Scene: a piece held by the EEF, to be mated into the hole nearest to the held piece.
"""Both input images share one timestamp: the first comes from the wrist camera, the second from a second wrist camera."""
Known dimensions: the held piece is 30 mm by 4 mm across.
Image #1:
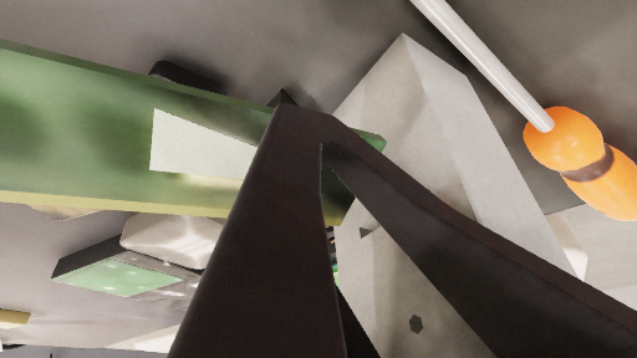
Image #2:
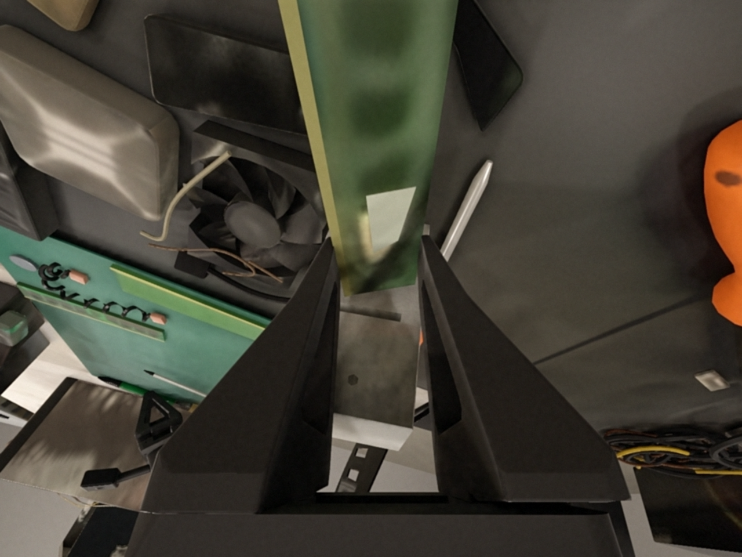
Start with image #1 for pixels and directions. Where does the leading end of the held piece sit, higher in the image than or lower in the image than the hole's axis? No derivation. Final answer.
higher
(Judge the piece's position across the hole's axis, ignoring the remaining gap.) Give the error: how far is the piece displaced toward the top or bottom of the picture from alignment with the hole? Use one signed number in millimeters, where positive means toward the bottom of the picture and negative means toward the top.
-5.3 mm
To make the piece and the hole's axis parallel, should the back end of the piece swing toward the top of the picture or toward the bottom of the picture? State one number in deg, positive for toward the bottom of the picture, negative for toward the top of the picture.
-8
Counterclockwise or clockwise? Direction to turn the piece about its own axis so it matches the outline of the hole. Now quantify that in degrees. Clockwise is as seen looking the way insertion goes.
20° clockwise
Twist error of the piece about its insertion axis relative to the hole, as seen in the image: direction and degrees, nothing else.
counterclockwise 20°
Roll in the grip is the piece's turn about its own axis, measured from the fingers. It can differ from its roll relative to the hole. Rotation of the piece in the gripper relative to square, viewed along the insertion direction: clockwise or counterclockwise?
Counterclockwise
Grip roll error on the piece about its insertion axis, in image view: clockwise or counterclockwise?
counterclockwise
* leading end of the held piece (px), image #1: x=358, y=183
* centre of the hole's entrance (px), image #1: x=390, y=212
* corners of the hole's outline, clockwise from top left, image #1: x=358, y=226, x=427, y=180, x=431, y=194, x=360, y=239
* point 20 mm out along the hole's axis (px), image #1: x=337, y=196
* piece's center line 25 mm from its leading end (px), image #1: x=276, y=171
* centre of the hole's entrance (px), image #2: x=367, y=311
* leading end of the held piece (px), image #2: x=379, y=286
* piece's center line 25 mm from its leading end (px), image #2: x=377, y=250
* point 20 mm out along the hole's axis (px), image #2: x=370, y=284
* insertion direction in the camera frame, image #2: [-0.07, 0.62, 0.78]
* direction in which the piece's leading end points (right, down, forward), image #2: [0.04, 0.54, 0.84]
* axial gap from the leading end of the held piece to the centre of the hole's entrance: 14.6 mm
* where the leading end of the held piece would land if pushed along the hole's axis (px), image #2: x=376, y=306
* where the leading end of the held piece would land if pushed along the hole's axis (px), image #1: x=396, y=196
